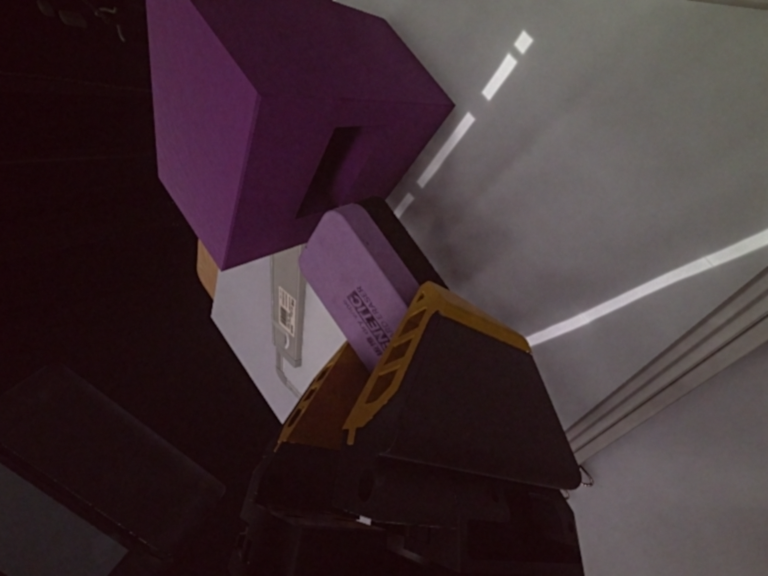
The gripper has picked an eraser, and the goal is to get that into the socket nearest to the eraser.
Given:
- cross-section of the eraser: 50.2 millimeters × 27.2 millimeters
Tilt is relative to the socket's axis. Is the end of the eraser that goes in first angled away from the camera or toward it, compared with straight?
toward
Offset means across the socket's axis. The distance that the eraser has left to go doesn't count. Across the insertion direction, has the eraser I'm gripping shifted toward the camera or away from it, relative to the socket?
It has shifted away from the camera.
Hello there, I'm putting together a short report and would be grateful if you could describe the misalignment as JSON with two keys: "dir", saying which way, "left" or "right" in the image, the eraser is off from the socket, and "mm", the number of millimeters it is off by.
{"dir": "left", "mm": 16}
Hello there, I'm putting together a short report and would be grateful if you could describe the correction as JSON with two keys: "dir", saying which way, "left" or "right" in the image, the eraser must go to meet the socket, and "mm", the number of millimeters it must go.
{"dir": "right", "mm": 16}
